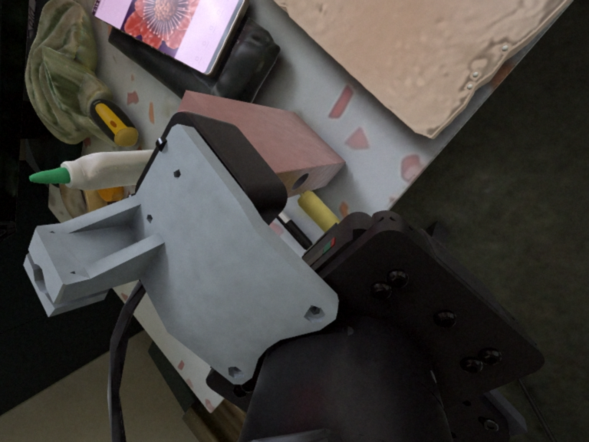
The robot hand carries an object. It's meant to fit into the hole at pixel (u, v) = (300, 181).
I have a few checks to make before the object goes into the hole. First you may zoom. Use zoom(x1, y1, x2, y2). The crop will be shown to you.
zoom(250, 150, 350, 250)
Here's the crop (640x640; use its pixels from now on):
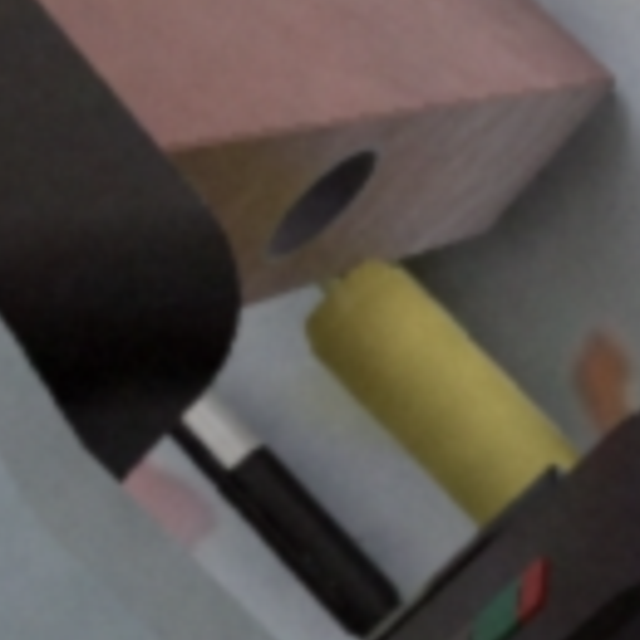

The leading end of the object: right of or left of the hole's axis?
Left

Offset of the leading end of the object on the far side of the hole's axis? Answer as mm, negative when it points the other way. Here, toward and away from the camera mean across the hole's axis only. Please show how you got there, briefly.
Leading end at [338, 293], hole at [322, 204]
Gap along the axis ≈ 4.8 mm
Pushed straight in, it lands at [307, 261]
Its miss has a component of 30.3 px farther from the camera
Scale that way ≈ 2.65 px/mm
Offset = 30.3 / 2.65 = 11.4 mm
=> 11.4

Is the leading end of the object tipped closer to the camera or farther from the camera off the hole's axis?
Closer

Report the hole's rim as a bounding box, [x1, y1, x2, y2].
[268, 149, 376, 256]

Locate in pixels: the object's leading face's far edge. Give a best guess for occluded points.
[344, 299]

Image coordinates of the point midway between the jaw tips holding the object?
[630, 562]

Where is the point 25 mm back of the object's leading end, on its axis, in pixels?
[506, 466]

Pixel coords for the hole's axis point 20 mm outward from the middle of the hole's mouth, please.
[463, 348]

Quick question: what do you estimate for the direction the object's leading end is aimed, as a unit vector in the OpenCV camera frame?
[-0.68, -0.72, 0.11]

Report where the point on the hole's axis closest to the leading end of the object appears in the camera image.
[355, 238]
